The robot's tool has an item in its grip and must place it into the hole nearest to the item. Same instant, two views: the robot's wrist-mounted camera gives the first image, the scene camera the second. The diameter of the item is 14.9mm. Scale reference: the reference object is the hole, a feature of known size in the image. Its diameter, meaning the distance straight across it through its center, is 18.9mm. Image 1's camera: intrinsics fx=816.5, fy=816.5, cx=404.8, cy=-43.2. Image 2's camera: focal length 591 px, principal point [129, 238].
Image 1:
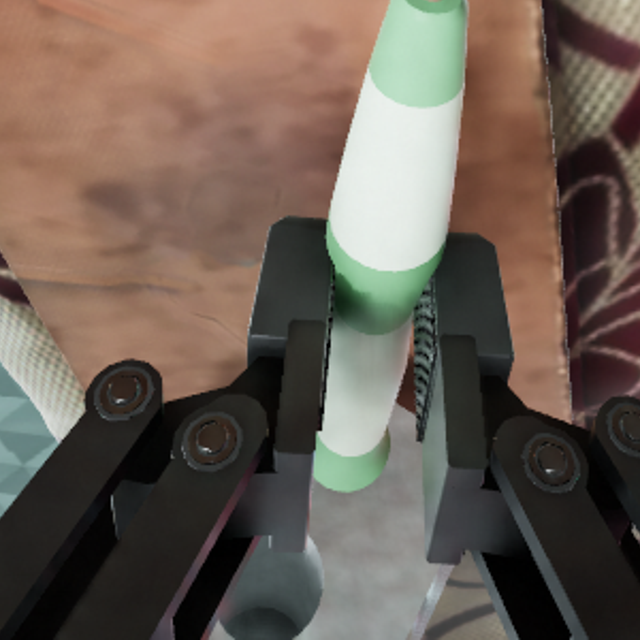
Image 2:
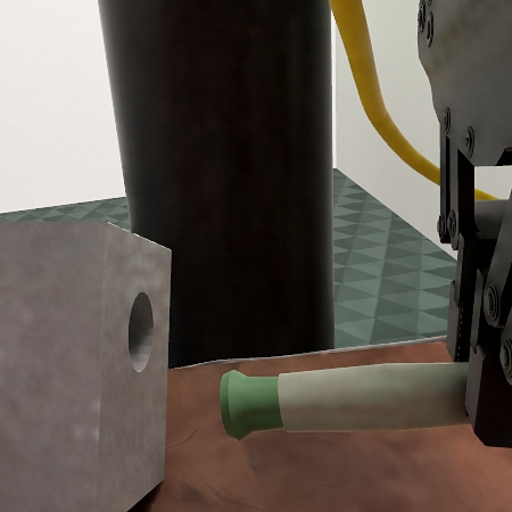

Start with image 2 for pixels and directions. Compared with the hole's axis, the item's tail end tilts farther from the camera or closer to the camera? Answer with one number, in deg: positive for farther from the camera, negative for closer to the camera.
-4
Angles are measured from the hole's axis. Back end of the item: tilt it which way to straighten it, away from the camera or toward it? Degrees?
Away from the camera, 4°
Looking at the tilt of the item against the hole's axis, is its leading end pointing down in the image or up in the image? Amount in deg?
8° down
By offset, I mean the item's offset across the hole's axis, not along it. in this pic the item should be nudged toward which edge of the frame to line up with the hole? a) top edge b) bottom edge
a
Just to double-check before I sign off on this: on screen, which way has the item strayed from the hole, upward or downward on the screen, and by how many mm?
Downward, 15.1 mm
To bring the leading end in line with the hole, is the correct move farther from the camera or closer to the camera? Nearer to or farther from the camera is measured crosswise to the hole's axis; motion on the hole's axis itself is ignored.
farther
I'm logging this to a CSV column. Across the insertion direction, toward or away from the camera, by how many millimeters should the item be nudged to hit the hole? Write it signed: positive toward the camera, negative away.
-2.1
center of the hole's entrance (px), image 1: [268, 580]
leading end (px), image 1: [345, 446]
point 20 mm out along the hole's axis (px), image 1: [275, 519]
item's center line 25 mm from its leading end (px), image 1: [358, 379]
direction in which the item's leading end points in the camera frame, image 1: [-0.12, 0.77, 0.62]
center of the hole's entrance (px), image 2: [141, 331]
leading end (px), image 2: [228, 405]
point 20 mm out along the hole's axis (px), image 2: [224, 335]
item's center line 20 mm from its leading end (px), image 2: [323, 400]
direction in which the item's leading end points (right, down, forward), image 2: [-0.92, 0.15, 0.37]
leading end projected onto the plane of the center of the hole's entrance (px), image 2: [134, 396]
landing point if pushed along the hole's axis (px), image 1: [332, 512]
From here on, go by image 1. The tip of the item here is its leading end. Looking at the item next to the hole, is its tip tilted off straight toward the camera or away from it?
Its tip is tilted off away from the camera.
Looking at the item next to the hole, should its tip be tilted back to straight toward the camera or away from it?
Its tip should be tilted back toward the camera.
